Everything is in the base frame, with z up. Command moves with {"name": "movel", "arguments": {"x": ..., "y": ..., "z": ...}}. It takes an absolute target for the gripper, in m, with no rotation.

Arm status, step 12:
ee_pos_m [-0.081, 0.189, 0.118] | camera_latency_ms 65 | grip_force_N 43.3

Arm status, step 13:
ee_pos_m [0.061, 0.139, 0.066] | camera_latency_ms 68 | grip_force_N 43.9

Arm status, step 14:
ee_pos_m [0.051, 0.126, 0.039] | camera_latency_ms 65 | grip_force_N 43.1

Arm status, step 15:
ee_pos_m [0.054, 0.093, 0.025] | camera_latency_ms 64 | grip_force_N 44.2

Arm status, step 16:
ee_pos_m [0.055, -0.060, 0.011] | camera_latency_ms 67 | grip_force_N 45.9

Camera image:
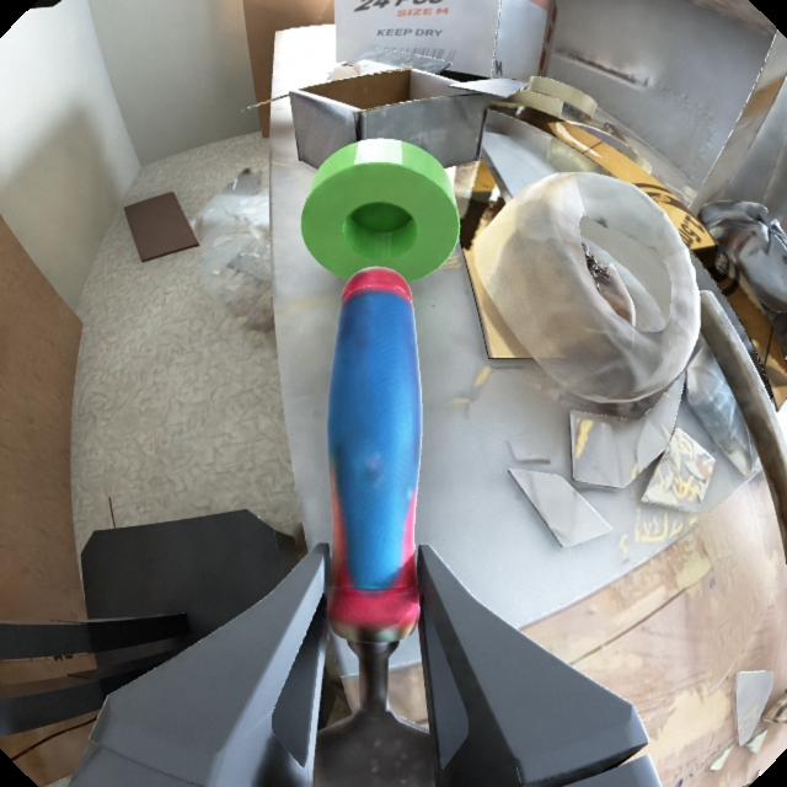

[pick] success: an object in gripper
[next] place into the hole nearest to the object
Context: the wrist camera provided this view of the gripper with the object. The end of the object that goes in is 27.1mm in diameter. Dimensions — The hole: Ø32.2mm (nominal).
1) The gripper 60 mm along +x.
{"name": "movel", "arguments": {"x": 0.115, "y": -0.060, "z": 0.011}}

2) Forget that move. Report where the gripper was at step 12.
[-0.081, 0.189, 0.118]

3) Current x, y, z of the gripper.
[0.055, -0.060, 0.011]
